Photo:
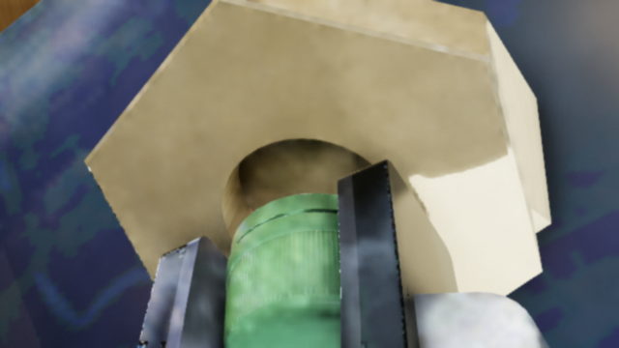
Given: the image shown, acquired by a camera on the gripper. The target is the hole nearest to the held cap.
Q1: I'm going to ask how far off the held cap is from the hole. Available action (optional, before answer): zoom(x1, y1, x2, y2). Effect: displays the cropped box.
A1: zoom(150, 8, 490, 348)
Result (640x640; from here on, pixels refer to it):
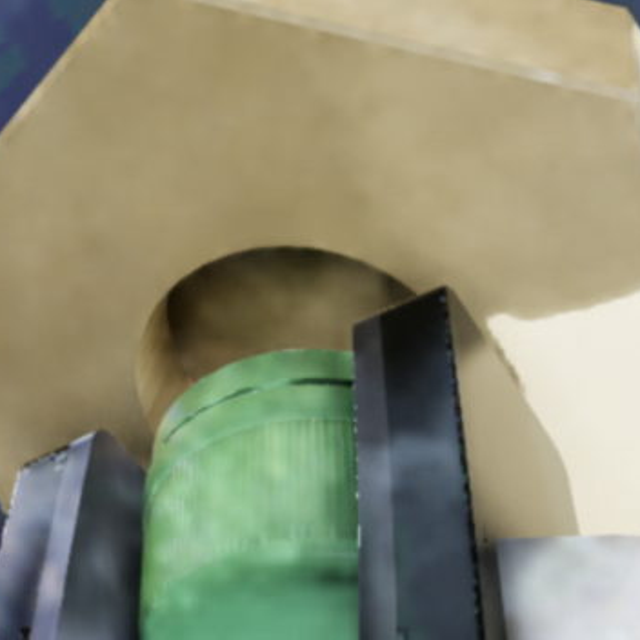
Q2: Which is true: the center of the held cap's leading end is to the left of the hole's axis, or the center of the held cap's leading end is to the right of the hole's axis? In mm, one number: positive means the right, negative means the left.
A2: +1.9
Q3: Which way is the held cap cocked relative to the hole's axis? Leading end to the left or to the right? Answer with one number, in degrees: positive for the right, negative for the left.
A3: -12
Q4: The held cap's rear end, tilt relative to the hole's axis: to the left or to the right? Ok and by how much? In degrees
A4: 12° right
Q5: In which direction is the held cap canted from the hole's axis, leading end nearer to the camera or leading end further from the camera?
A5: Nearer
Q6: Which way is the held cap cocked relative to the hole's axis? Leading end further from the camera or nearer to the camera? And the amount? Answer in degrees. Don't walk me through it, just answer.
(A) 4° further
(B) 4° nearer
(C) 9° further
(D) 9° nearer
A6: D
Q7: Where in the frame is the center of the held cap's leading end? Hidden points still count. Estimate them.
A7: (308, 457)
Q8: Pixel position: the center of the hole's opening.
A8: (300, 394)
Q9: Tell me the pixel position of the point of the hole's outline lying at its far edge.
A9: (268, 518)
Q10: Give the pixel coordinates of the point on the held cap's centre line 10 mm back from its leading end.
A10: (311, 557)
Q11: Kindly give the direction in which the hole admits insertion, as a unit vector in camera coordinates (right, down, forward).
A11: [0.16, -0.52, 0.84]
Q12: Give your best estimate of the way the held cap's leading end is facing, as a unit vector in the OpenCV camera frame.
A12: [-0.02, -0.68, 0.73]
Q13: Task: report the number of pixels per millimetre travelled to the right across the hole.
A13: 11.6
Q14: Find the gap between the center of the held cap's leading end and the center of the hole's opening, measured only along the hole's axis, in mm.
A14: 8.0
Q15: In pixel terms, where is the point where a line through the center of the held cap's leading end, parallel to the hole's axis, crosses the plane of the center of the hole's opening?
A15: (322, 400)
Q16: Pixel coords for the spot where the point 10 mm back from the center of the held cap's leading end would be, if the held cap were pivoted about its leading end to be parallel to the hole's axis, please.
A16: (287, 538)
